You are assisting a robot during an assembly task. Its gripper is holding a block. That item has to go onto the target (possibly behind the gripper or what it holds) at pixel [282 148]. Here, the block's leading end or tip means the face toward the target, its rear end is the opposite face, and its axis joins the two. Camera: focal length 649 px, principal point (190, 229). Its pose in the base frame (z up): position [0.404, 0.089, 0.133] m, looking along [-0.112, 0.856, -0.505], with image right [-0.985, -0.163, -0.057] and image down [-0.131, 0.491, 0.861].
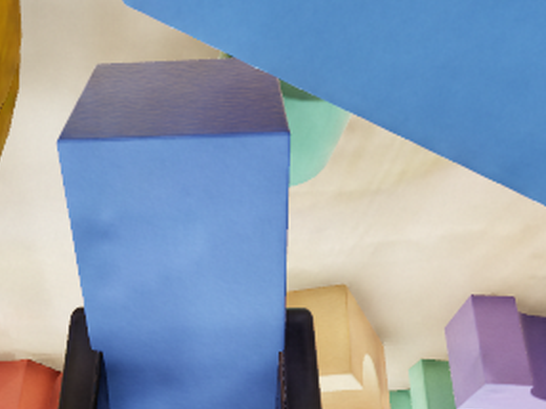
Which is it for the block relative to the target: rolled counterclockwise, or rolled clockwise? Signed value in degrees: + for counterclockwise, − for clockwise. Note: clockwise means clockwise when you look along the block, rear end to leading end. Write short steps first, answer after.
Across its leading end, its midline runs from (115, 218) to (272, 214)
Matched to the target, that would run from (115, 207) to (270, 226)
So it's rolled about 10° counterclockwise
=> 10
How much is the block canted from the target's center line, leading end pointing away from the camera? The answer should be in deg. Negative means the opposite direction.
27
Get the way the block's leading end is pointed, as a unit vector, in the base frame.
[-0.06, 0.46, -0.89]
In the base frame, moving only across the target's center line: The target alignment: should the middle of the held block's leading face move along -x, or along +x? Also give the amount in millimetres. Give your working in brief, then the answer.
Move right ≈ 21.0 mm, along [-0.98, -0.21, 0.00]
Move farther from the camera ≈ 2.2 mm, along [-0.21, 0.98, 0.00]
x: 21.0 × -0.98 + 2.2 × -0.21 = -21.0 mm
=> -x, 21.0 mm
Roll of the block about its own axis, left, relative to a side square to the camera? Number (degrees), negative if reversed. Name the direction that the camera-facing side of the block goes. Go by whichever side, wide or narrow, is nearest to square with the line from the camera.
6
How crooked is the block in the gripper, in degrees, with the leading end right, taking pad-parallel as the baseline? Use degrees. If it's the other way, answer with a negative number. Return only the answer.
0
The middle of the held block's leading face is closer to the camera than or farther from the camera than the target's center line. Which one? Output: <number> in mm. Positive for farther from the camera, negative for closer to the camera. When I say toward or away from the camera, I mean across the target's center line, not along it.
-2.2
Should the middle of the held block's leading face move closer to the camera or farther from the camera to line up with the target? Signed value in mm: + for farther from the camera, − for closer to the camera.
2.2
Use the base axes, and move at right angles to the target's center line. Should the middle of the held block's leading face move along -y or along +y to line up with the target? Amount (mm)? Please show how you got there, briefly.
Move right ≈ 21.0 mm, along [-0.98, -0.21, 0.00]
Move farther from the camera ≈ 2.2 mm, along [-0.21, 0.98, 0.00]
y: 21.0 × -0.21 + 2.2 × 0.98 = -2.3 mm
=> -y, 2.3 mm
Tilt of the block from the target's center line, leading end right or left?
Left
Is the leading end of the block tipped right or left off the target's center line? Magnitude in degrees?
Left, 2°
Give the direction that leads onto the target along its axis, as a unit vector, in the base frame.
[0.00, 0.00, -1.00]
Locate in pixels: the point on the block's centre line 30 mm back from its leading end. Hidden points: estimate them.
(188, 296)
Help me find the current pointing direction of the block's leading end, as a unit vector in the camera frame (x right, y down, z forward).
[0.04, -0.53, 0.85]
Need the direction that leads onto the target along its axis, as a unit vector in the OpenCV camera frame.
[0.06, -0.86, 0.51]
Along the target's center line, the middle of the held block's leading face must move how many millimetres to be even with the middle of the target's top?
21.9 mm
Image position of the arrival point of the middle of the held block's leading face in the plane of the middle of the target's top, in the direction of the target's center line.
(198, 142)
